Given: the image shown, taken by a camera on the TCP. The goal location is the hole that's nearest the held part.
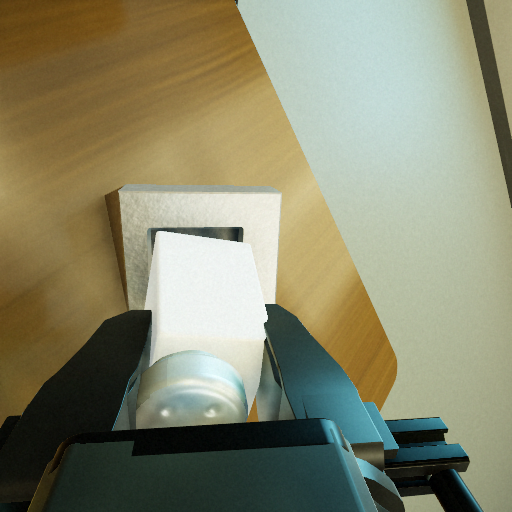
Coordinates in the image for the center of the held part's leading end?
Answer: (196, 277)
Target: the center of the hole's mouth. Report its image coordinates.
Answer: (196, 272)
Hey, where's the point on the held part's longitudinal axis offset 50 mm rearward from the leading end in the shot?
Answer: (202, 371)
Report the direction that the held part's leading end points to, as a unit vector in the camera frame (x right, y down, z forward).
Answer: [-0.18, -0.44, 0.88]
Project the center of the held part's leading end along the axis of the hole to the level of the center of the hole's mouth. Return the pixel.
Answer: (196, 271)
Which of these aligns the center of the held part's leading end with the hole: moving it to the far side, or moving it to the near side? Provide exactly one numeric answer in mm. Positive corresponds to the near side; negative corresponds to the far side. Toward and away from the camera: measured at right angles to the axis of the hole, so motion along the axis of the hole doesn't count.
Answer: -0.1
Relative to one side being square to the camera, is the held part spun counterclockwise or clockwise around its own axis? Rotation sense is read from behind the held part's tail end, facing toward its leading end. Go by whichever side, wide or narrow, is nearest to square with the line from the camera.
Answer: Clockwise
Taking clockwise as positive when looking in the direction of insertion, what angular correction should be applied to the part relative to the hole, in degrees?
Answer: -10°
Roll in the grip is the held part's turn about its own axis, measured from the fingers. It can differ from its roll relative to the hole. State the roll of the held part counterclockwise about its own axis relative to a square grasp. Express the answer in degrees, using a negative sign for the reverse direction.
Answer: -9
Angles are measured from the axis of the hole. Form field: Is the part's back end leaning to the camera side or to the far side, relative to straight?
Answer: The back end leans 8° to the far side.
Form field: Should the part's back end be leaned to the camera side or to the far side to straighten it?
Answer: The back end should be leaned 8° to the camera side.
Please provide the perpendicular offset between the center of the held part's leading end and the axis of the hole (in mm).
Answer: 0.2 mm
